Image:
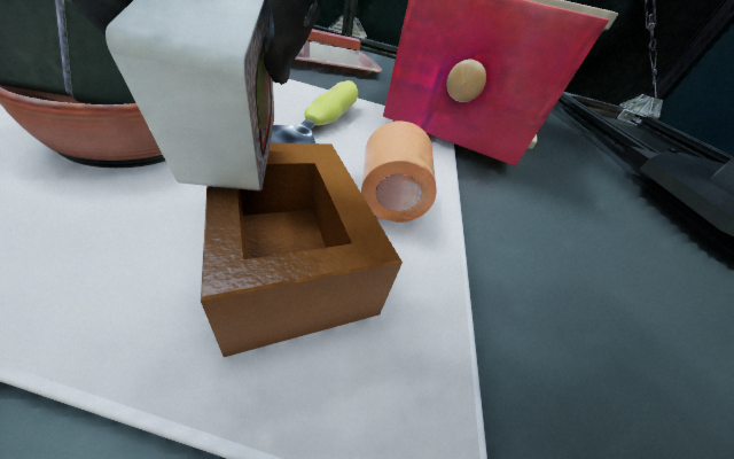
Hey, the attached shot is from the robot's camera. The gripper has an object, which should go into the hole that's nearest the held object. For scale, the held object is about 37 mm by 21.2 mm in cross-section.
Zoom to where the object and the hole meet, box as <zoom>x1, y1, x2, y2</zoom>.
<zoom>70, 0, 500, 430</zoom>
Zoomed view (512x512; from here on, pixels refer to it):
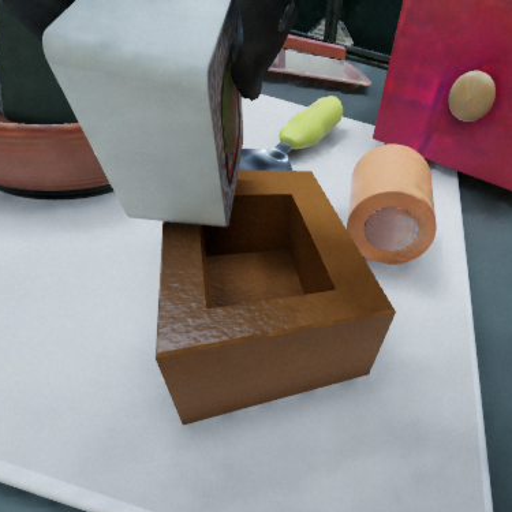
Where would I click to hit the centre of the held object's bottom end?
(195, 175)
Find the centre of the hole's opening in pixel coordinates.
(259, 237)
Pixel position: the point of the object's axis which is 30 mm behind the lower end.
(168, 52)
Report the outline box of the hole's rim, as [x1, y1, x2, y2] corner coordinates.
[196, 194, 336, 309]
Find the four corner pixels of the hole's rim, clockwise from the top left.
(196, 195), (291, 194), (336, 290), (205, 309)
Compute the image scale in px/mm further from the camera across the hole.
2.4
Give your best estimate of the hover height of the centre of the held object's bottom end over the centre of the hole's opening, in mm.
5.8 mm
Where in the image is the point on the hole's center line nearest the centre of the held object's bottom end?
(259, 218)
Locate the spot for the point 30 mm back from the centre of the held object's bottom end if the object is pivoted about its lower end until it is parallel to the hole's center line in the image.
(174, 39)
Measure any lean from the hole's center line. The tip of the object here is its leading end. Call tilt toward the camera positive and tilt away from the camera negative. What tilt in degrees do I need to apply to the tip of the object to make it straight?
+15°
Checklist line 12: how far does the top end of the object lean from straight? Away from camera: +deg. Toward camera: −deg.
-15°
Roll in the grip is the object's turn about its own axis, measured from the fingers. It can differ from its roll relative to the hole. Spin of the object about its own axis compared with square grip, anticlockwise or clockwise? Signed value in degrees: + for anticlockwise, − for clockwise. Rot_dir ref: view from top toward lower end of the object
-11
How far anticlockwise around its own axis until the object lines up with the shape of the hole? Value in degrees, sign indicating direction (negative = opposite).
14
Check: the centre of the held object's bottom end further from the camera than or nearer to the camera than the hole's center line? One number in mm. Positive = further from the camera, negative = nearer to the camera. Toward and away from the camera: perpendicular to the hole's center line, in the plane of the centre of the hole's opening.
21.0
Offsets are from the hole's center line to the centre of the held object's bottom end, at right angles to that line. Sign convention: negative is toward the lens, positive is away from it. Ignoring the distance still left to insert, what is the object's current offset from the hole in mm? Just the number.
21.0
